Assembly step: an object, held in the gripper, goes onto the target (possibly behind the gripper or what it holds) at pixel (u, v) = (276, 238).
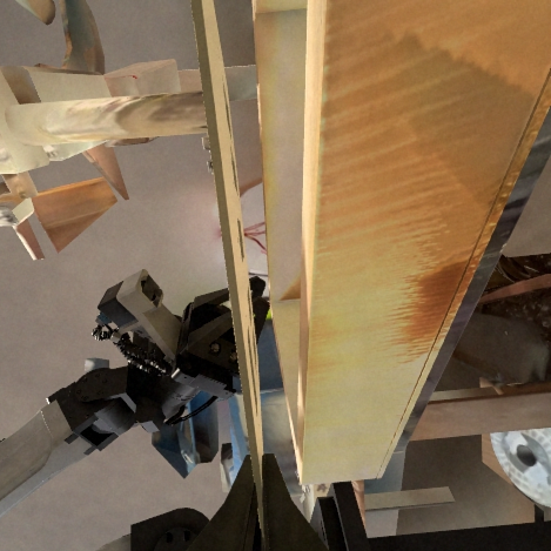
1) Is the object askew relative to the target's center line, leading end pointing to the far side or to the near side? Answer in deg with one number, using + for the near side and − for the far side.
0.9
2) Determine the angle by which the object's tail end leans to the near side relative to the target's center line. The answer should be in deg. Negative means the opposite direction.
-0.9
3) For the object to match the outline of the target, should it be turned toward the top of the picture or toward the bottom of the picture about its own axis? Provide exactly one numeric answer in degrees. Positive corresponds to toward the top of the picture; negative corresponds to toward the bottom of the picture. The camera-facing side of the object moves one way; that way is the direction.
-22.8
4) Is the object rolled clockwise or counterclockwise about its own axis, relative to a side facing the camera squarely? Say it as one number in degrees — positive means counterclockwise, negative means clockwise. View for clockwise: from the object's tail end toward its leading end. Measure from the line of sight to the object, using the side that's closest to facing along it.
-3.1
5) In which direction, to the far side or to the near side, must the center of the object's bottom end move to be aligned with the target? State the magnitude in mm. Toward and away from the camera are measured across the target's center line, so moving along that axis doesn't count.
Hard to tell from this view: probably between 17 mm to the near side and 8 mm to the far side. I'd look again from closer, or from another side.
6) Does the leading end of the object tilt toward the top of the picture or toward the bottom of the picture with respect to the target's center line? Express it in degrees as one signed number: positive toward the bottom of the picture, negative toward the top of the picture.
-0.6
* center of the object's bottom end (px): x=241, y=242
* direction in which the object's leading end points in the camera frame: [0.99, -0.11, -0.03]
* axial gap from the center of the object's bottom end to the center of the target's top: 18 mm
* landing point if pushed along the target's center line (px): x=274, y=239
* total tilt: 1.1 degrees
